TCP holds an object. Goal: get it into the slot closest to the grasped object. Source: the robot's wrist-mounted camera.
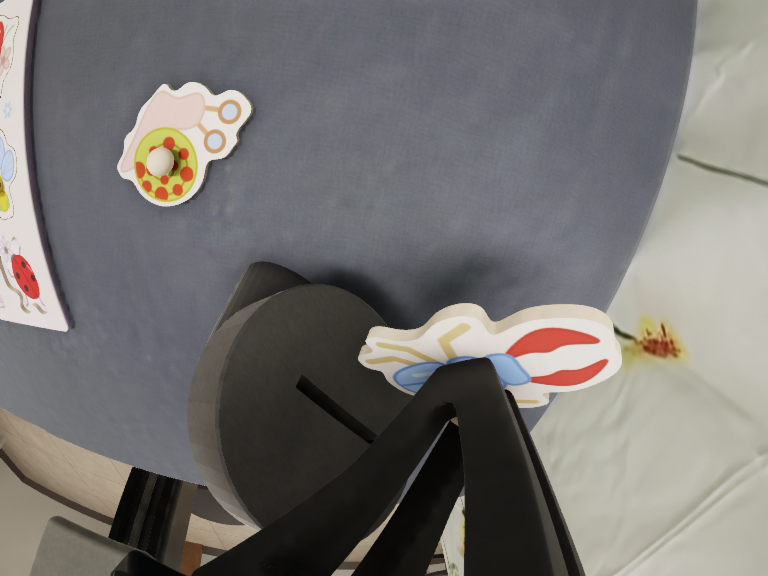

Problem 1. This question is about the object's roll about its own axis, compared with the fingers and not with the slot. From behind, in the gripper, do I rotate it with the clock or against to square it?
with
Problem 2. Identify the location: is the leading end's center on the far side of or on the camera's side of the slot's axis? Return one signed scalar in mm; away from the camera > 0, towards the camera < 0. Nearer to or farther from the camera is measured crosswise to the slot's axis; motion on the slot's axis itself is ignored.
-2.8
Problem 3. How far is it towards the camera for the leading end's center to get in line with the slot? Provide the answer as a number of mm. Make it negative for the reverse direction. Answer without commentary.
-2.8
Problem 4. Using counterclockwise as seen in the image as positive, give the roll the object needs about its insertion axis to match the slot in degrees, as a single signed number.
-3.8
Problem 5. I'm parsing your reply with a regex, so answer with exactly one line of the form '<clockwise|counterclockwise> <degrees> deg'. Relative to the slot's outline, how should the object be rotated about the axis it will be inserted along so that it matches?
clockwise 3.8 deg
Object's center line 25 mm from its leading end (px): (461, 372)
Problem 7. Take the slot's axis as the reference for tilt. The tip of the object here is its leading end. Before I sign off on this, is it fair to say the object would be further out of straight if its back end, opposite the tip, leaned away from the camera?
No
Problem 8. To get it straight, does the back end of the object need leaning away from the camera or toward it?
Away from the camera
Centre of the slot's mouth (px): (345, 418)
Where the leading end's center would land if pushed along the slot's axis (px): (338, 387)
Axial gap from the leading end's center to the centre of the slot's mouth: 24.8 mm
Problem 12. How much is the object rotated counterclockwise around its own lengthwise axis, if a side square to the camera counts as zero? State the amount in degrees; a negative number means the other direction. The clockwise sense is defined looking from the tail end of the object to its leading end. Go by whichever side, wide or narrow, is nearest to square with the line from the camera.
-32.8
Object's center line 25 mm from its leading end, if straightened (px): (468, 371)
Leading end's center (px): (394, 381)
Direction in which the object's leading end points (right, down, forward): [-0.69, 0.28, 0.67]
